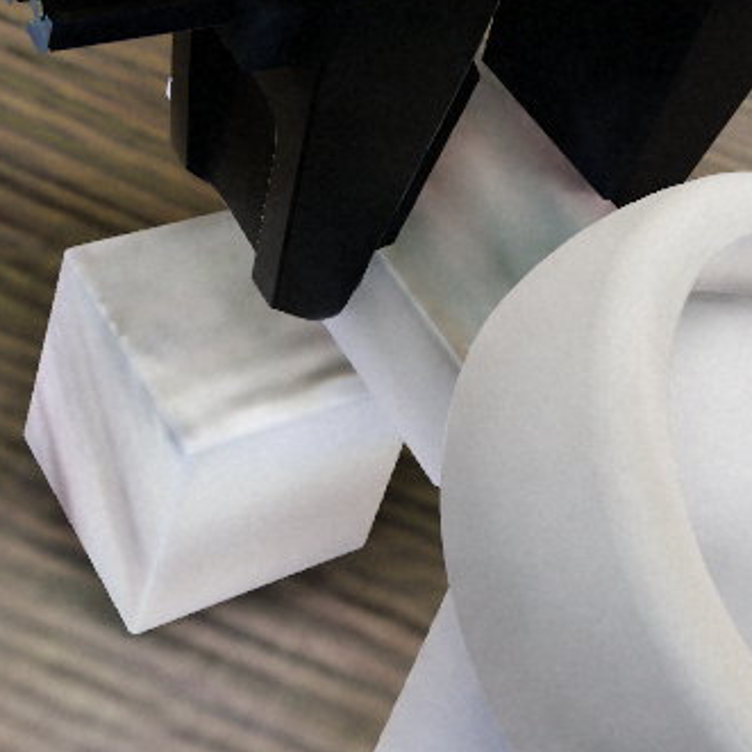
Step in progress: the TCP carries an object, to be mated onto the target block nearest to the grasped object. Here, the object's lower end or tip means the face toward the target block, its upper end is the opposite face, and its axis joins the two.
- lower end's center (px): [403, 247]
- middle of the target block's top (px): [250, 307]
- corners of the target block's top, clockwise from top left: [59, 243], [304, 185], [439, 371], [186, 452]
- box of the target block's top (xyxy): [59, 185, 439, 452]
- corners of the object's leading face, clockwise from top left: [163, 93], [378, 54], [659, 411], [434, 492]
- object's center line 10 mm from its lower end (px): [427, 180]
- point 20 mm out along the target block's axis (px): [294, 163]
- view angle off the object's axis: 48°
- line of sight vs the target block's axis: 45°
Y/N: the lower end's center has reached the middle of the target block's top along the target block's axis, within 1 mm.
yes
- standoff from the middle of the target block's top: 0 mm
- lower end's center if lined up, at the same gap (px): [251, 306]
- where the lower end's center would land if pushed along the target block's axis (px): [402, 248]
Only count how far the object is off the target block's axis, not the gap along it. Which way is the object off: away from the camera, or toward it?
away
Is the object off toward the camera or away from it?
away
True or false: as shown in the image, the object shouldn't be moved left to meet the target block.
False
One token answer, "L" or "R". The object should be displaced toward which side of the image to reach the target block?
L
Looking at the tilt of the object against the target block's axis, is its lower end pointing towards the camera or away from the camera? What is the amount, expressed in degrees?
0°
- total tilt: 0°
